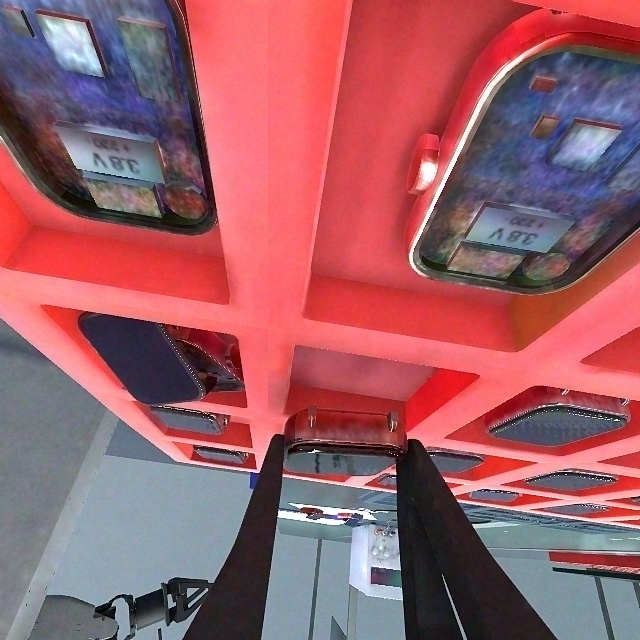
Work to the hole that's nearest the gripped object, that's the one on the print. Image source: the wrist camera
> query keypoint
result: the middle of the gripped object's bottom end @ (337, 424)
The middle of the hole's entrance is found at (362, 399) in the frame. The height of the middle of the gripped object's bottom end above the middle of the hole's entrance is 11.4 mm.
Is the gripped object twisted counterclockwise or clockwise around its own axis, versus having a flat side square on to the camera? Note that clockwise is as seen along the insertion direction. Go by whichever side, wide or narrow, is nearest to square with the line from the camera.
Clockwise
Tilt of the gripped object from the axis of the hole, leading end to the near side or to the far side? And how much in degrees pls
0°
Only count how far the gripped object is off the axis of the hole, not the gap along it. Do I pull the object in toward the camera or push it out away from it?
Push it out away from the camera, 5 mm.
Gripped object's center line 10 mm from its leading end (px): (337, 456)
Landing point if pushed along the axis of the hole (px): (340, 392)
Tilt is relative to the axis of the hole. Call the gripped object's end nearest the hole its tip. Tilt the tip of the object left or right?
Right
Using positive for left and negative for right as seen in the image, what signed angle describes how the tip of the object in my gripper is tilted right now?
5°
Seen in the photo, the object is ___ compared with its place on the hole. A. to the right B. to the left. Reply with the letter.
B
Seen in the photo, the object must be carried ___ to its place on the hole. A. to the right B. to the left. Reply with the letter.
A
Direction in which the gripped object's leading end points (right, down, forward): [0.03, -0.84, 0.54]
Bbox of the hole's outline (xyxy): [282, 344, 484, 433]
